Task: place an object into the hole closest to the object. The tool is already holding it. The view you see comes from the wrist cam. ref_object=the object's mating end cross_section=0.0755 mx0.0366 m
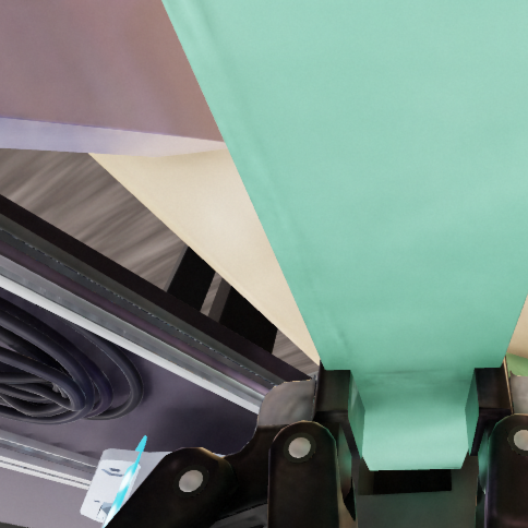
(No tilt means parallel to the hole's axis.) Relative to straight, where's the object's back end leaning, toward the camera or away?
It's leaning toward the camera.
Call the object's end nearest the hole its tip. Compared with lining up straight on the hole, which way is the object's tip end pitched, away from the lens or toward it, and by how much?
Away from the lens, 13°
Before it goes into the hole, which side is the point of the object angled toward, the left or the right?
It's angled toward the left.
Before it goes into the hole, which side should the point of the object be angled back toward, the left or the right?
It should be angled back toward the right.
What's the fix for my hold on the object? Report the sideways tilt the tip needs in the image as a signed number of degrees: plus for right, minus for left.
4°
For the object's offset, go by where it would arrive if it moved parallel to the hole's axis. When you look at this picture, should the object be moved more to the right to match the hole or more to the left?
left
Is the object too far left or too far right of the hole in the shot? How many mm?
Right, 6.5 mm
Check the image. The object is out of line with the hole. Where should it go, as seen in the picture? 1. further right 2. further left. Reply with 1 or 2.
2
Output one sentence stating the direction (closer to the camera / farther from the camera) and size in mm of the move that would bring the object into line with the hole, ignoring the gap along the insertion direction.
Move it 6.1 mm closer to the camera.
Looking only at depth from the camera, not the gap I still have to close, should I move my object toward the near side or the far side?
Toward the near side.
